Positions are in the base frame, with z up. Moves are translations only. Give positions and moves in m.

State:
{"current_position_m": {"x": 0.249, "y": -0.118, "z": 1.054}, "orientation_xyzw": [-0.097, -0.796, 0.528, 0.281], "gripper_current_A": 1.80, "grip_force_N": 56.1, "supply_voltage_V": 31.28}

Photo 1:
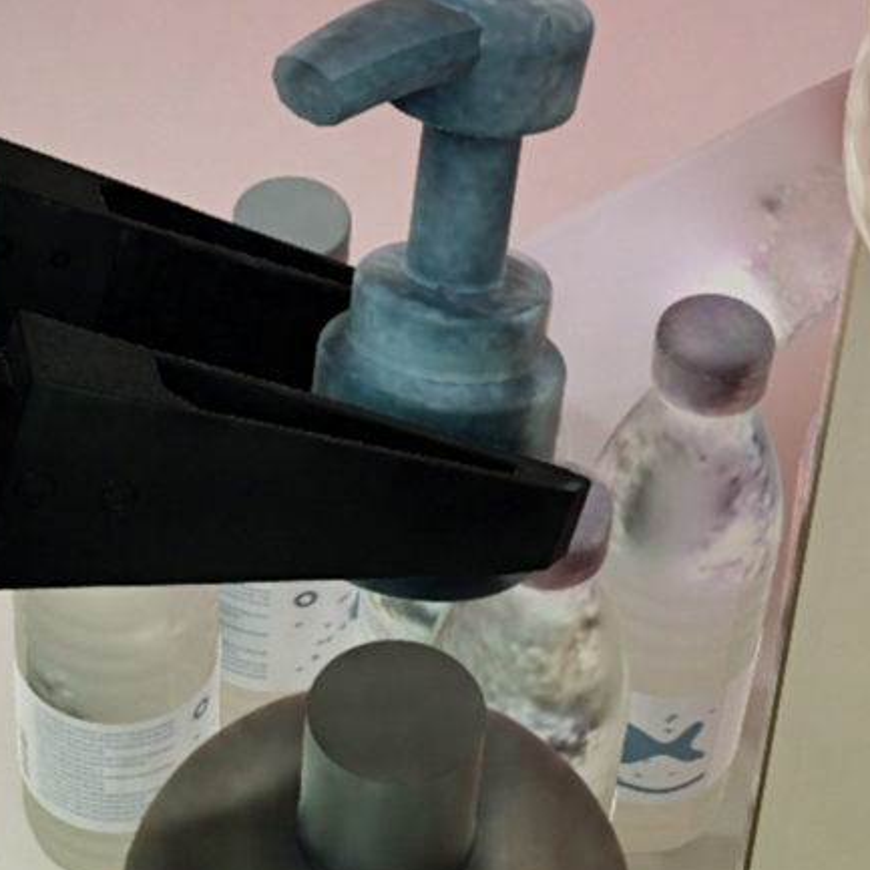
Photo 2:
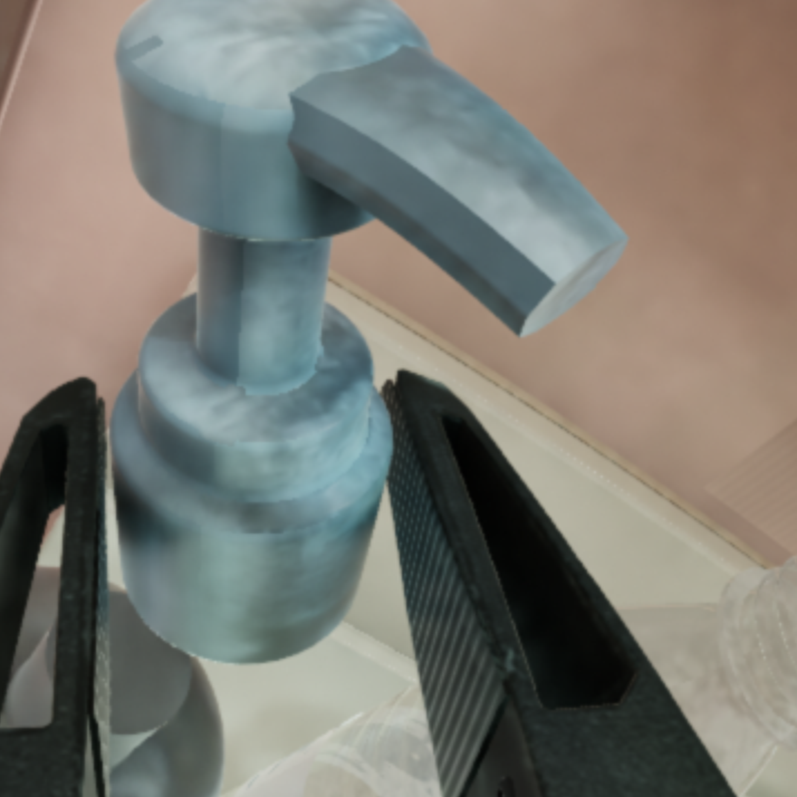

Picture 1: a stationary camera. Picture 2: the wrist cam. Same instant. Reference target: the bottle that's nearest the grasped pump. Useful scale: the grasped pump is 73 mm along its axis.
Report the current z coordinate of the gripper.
1.054
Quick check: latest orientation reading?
[-0.097, -0.796, 0.528, 0.281]
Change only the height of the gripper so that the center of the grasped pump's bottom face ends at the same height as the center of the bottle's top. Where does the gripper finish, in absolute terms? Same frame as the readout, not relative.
{"x": 0.249, "y": -0.118, "z": 1.015}
